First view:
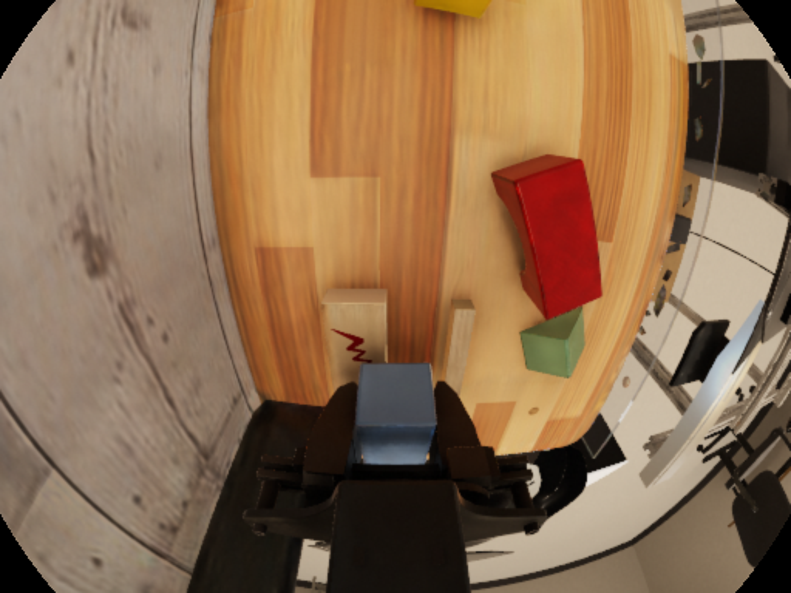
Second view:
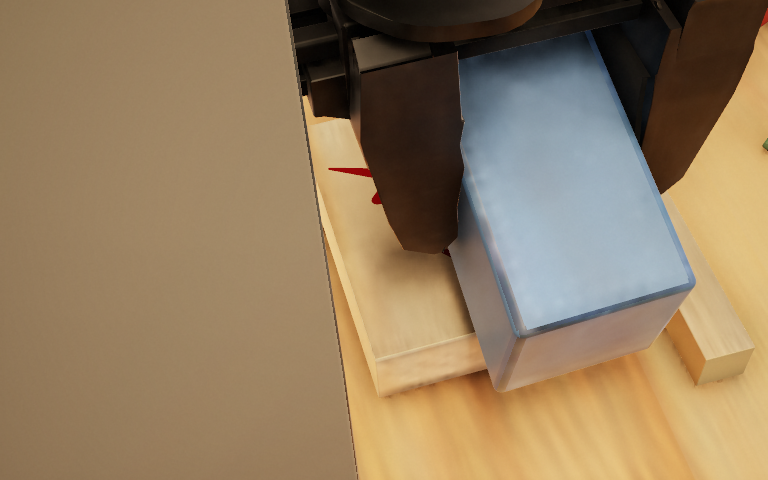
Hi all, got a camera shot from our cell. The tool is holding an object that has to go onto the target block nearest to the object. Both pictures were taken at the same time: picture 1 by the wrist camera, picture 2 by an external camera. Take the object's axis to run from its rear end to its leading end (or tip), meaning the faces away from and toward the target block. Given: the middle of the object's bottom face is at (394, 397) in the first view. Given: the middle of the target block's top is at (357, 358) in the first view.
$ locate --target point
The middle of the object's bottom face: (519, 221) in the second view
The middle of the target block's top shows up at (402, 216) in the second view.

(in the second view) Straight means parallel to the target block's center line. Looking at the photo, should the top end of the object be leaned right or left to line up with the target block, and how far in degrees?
Left, 5°
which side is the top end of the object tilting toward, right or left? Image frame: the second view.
right
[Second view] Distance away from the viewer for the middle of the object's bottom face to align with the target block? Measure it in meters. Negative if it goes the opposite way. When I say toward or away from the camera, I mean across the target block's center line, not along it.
0.0085
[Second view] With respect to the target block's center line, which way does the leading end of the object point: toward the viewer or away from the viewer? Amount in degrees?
away, 13 degrees
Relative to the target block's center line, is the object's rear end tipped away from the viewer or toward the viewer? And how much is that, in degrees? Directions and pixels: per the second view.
toward, 13 degrees
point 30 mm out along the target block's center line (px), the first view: (349, 403)
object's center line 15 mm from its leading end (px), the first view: (394, 425)
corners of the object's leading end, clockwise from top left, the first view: (358, 361), (431, 361), (420, 423), (367, 423)
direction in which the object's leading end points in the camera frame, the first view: [0.00, -0.66, 0.75]
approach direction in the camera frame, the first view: [0.00, -0.46, 0.89]
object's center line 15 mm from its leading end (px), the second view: (533, 186)
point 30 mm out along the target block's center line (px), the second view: (398, 113)
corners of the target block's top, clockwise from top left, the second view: (296, 125), (425, 94), (524, 321), (374, 362)
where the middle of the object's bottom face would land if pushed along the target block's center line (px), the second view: (515, 254)
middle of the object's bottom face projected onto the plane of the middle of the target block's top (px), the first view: (394, 382)
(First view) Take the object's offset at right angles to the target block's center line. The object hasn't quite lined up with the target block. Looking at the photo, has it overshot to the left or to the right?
It has overshot to the right.
